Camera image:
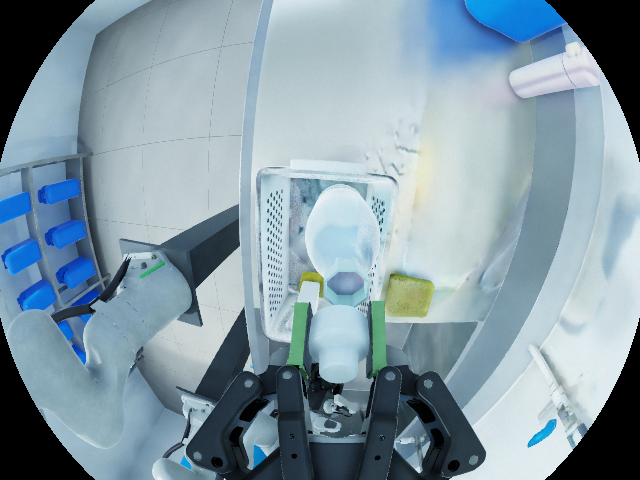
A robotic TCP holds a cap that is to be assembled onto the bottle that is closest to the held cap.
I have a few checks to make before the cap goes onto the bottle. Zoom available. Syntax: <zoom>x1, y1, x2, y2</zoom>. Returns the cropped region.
<zoom>260, 210, 450, 400</zoom>
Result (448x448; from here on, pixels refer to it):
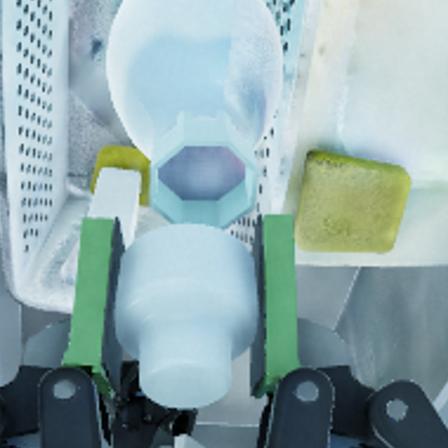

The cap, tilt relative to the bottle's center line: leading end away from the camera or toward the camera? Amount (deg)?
toward, 3°

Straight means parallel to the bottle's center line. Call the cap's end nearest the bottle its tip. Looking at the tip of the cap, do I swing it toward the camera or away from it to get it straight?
Away

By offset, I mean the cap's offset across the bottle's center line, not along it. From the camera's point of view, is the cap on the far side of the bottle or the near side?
The far side

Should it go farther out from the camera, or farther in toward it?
Farther in toward the camera, 18.9 mm.

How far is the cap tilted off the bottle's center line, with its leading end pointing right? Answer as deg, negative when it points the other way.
0
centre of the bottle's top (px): (204, 189)
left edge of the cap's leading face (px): (119, 273)
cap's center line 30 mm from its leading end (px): (185, 366)
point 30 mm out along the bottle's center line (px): (208, 266)
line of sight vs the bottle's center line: 32°
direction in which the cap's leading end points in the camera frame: [0.07, -0.38, 0.92]
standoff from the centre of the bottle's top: 10.1 mm
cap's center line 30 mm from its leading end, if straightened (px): (186, 362)
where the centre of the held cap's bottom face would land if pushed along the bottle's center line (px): (186, 248)
